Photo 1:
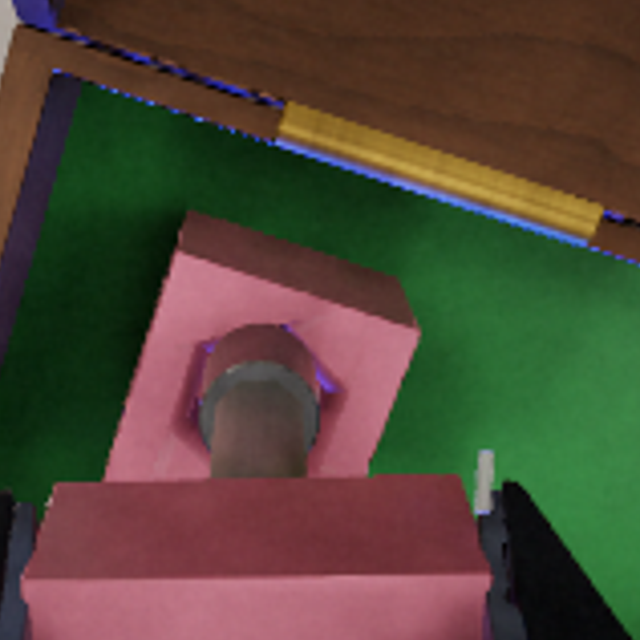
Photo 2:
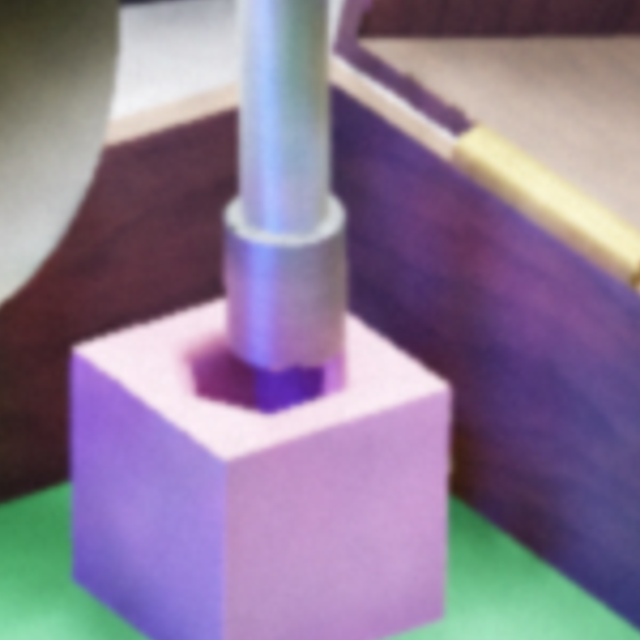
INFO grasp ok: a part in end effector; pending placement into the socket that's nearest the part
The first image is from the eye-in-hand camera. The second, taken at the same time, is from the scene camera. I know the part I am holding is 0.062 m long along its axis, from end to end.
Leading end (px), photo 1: (259, 376)
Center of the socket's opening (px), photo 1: (258, 409)
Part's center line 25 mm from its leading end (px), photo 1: (258, 461)
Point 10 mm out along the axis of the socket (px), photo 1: (258, 439)
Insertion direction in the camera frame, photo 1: [0.07, -0.36, 0.93]
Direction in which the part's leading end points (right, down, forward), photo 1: [0.07, -0.38, 0.92]
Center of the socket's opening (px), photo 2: (260, 366)
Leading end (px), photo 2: (286, 341)
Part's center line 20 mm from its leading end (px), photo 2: (284, 156)
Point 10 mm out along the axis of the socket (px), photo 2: (261, 273)
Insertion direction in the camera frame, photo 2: [-0.02, 0.86, 0.51]
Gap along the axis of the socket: 1 mm
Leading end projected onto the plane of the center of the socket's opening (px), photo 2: (286, 351)
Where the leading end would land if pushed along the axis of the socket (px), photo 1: (259, 373)
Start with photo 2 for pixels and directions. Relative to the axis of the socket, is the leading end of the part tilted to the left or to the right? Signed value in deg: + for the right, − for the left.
1
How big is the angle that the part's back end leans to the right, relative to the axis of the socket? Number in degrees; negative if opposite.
-1
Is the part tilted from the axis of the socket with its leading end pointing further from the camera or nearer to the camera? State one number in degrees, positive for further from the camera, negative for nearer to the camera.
1
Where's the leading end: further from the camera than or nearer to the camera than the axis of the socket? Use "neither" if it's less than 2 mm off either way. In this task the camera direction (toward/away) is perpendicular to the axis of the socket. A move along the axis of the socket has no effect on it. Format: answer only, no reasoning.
Further
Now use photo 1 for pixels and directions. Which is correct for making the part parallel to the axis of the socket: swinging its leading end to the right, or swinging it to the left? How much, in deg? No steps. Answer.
0 degrees
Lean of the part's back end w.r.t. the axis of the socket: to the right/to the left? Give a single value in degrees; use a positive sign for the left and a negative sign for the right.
0
